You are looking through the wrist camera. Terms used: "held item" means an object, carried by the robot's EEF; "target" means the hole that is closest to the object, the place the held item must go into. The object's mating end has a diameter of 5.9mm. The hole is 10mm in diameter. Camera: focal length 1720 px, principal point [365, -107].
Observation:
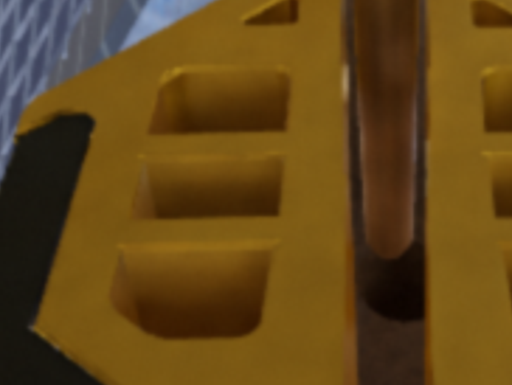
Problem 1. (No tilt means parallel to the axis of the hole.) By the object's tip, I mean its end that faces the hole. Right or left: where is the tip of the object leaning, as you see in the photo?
right
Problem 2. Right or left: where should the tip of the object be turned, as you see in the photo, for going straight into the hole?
left
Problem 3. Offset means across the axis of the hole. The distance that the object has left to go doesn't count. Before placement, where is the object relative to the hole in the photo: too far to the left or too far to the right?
It's too far to the left.
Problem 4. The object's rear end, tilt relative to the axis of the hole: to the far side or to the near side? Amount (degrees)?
far side, 9°
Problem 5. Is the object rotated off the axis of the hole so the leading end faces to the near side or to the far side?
near side
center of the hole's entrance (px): [403, 280]
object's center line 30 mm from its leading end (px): [386, 38]
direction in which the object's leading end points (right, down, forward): [0.02, 0.79, 0.61]
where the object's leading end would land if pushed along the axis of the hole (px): [385, 282]
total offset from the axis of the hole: 2 mm
